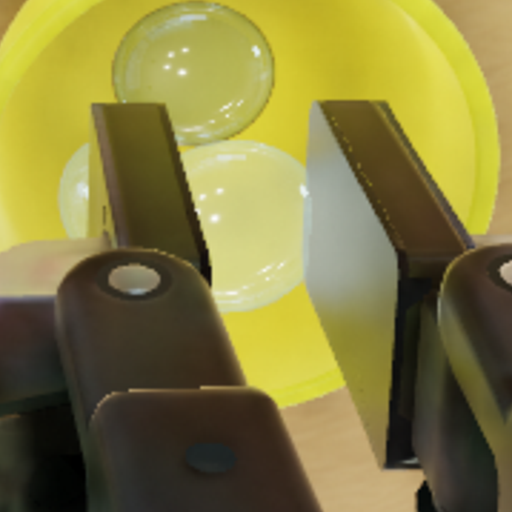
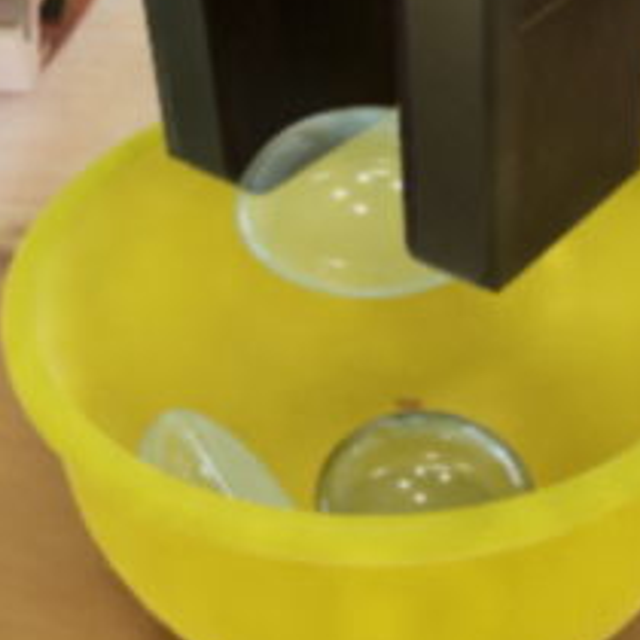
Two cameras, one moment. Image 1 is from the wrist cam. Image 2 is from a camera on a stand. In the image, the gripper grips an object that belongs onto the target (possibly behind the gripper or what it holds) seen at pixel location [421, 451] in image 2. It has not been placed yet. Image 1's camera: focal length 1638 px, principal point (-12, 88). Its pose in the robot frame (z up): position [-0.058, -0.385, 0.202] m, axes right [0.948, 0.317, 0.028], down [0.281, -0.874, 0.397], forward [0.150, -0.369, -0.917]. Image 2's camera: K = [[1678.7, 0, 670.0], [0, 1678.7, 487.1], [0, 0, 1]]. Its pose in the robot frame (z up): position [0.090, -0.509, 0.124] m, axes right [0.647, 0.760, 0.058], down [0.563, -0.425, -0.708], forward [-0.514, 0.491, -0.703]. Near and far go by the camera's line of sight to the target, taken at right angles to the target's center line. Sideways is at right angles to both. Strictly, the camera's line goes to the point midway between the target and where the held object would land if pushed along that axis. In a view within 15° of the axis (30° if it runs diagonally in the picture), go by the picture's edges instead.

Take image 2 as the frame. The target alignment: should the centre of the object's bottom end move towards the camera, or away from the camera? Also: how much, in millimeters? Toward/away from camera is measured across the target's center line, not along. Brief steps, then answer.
Image 2: leading end at (373, 231), target at (421, 451)
Image 1: leading end at (226, 216), target at (200, 94)
Let g be the gap along the axis, d the offset away from image 2's camera, and s the offset to the right in image 2
s ≈ -2.6 mm
In image 2 it looks 17.2 mm out along the axis: 0.72 g + 0.69 d + 0.01 s = 17.2
In image 1 it looks 13.4 mm out along the axis: 0.43 g - 0.85 d - 0.3 s = 13.4
Solving: g = 25.7 mm, d = -1.8 mm
Final answer: 1.8 mm away

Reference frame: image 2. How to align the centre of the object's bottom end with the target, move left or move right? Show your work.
Leading end at (373, 231), target at (421, 451)
Gap along the axis ≈ 25.6 mm
Pushed straight on, it lands at (392, 468)
Its miss has a component of 30.2 px left
Scale that way ≈ 11.41 px/mm
Offset = 30.2 / 11.41 = 2.6 mm
Final answer: right

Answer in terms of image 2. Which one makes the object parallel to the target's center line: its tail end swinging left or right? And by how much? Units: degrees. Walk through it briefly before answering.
Leading end at (373, 231)
10 mm back along its center line: (364, 120)
If it were straight, that would be at (364, 120)
The difference has a component of 0.4 px right
At about 13.84 px/mm, that's 0.4 / 13.84 = 0.0 mm
Its tail end leans asin(0.0 / 10) = 0° that way
Final answer: 0 degrees
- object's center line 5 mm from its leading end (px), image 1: (234, 238)
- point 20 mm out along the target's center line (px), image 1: (226, 166)
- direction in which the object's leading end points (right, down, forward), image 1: [-0.03, -0.40, 0.92]
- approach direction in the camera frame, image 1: [-0.03, -0.40, 0.92]
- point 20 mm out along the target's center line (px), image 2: (410, 272)
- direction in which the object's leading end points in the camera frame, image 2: [-0.06, 0.71, 0.70]
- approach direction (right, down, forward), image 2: [-0.06, 0.71, 0.70]
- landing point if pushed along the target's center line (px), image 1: (192, 118)
